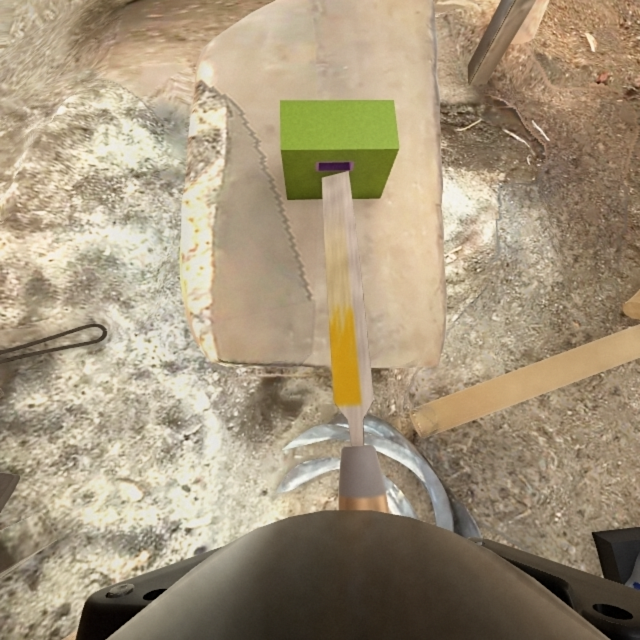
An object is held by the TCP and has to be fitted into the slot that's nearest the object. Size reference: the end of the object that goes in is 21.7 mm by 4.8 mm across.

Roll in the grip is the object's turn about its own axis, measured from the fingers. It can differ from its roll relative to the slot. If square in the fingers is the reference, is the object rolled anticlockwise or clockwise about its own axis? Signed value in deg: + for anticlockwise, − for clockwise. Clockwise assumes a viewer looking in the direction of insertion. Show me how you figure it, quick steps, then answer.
Across its leading end, its midline runs from (322, 180) to (348, 173)
Square in the fingers, that would run from (322, 178) to (349, 174)
So it's rolled about 7° anticlockwise
=> 7
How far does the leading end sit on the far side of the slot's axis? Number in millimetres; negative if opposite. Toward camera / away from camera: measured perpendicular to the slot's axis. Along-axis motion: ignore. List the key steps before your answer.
Leading end at (335, 176), slot at (334, 166)
Gap along the axis ≈ 11.3 mm
Pushed straight in, it lands at (334, 164)
Its miss has a component of 2.4 px nearer to the camera
Scale that way ≈ 0.94 px/mm
Offset = 2.4 / 0.94 = 2.6 mm
=> -2.6
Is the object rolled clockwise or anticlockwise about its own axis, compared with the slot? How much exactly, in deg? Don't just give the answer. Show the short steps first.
Across its leading end, its midline runs from (322, 180) to (348, 173)
Matched to the slot, that would run from (321, 176) to (349, 176)
So it's rolled about 16° anticlockwise
=> anticlockwise, 16 degrees
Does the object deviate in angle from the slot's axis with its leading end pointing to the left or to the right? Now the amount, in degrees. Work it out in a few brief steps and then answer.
Leading end at (335, 176)
50 mm back along its center line: (339, 228)
If it were straight, that would be at (339, 235)
The difference has a component of 1.1 px to the right
At about 1.39 px/mm, that's 1.1 / 1.39 = 0.8 mm
Its rear end leans asin(0.8 / 50) = 1° that way, so its leading end points to the left
=> left, 1 degree
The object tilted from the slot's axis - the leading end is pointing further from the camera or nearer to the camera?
further
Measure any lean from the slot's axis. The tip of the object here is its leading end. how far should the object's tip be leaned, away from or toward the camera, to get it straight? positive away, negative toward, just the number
-10°
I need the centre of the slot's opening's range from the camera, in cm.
25.6 cm
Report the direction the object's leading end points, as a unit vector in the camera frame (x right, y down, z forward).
[-0.04, -0.93, 0.37]
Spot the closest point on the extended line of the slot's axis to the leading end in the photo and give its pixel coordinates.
(335, 179)
